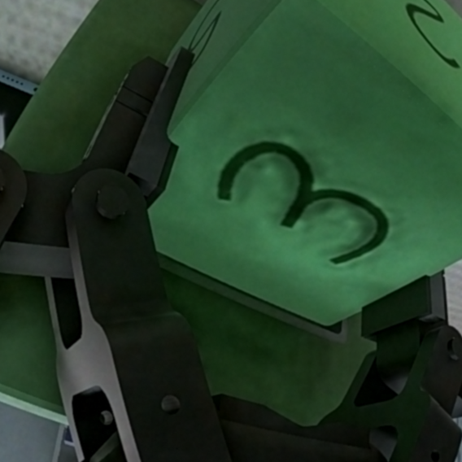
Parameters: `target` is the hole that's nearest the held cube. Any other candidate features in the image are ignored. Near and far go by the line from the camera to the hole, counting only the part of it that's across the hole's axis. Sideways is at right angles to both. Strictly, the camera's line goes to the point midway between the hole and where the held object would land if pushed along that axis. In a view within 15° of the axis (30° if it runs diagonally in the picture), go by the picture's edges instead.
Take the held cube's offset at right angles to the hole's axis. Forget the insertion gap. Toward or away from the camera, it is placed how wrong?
Too much toward the camera

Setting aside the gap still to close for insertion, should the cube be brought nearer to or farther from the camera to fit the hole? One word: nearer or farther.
farther
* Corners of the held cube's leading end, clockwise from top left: (169, 54), (328, 159), (326, 329), (101, 227)

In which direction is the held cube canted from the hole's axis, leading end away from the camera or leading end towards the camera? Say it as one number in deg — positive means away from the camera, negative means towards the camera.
-1
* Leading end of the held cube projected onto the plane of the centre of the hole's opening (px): (236, 189)

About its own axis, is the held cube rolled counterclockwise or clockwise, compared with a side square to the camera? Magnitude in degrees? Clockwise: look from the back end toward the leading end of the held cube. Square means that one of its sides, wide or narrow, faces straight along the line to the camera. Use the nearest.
30 degrees counterclockwise
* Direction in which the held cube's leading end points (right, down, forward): [-0.66, 0.46, 0.60]

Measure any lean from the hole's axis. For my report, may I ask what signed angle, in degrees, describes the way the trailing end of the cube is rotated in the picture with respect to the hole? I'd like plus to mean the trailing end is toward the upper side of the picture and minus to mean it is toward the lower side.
+3°

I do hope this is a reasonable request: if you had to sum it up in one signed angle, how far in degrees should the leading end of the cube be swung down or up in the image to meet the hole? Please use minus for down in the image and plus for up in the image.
+3°
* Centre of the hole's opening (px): (264, 194)
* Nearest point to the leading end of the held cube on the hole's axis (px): (269, 191)

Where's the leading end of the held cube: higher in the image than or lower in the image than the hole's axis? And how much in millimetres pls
6 mm higher

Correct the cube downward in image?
Yes
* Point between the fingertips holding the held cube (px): (299, 151)
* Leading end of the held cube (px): (242, 184)
